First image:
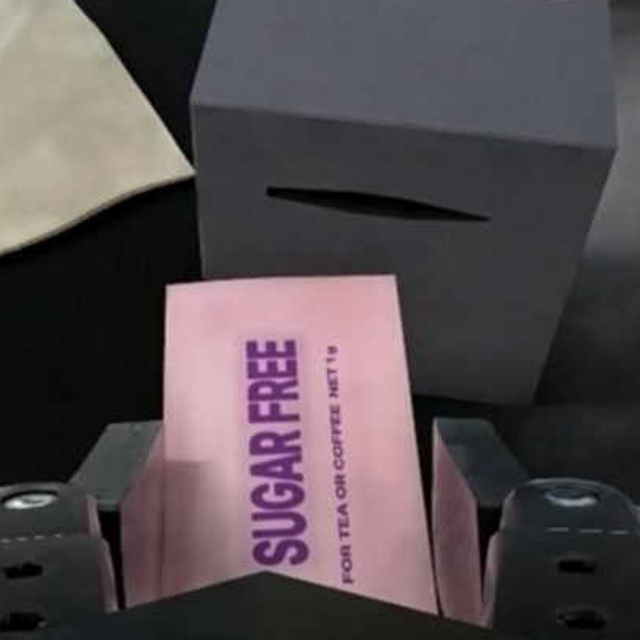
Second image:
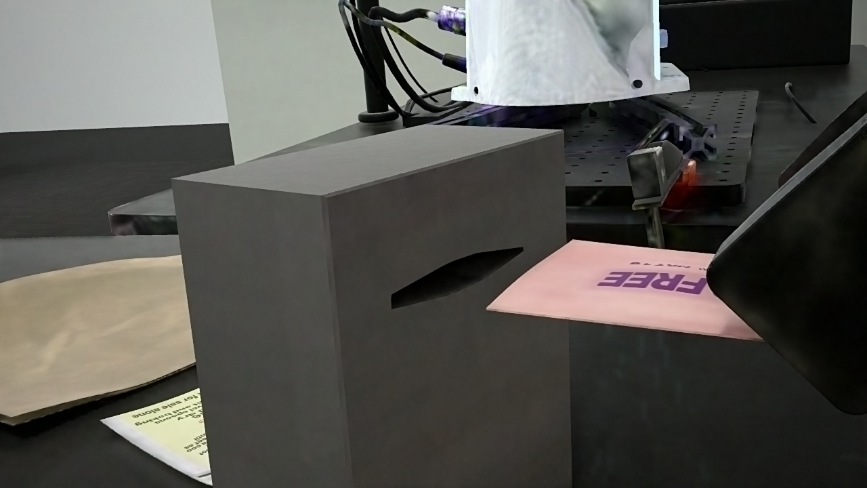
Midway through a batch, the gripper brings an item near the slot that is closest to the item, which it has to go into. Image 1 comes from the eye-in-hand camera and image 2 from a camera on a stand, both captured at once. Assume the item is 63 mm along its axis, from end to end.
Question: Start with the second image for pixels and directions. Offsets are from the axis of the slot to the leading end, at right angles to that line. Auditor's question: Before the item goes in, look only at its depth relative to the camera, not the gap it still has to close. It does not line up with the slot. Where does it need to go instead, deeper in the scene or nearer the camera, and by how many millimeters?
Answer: Deeper in the scene, 15 mm

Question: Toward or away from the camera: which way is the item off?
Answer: Toward the camera

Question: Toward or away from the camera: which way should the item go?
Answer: Away from the camera

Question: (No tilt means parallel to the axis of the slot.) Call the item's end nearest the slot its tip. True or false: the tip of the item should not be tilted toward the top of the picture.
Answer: False

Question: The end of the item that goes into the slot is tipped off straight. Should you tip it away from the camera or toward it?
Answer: away

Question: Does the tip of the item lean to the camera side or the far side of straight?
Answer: It leans to the camera side, by 11°.

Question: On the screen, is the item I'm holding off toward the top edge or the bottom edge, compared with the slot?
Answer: top

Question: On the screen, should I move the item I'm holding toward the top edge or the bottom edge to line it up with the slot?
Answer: bottom
